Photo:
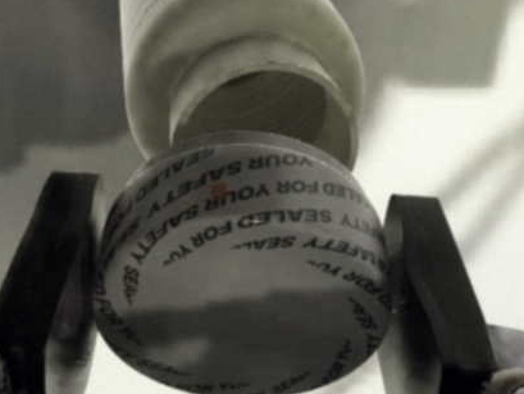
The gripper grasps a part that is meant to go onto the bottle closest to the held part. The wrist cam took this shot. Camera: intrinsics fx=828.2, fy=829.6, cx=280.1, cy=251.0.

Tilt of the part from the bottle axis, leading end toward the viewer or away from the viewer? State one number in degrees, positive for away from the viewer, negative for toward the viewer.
-11

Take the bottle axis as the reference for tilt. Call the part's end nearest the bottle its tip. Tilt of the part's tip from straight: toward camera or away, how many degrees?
Toward, 11°

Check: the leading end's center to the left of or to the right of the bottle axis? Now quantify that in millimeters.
7 mm left

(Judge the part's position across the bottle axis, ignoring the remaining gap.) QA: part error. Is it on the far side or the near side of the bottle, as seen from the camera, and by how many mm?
Near side, 3 mm

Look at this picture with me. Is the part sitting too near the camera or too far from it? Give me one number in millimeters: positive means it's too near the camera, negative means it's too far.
+3 mm
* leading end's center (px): [245, 227]
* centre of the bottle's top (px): [266, 154]
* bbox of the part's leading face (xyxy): [117, 129, 372, 305]
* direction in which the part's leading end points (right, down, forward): [0.00, -0.75, 0.66]
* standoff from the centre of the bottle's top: 24 mm
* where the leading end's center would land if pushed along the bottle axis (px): [225, 151]
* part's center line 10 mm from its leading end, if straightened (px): [256, 267]
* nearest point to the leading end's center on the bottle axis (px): [292, 229]
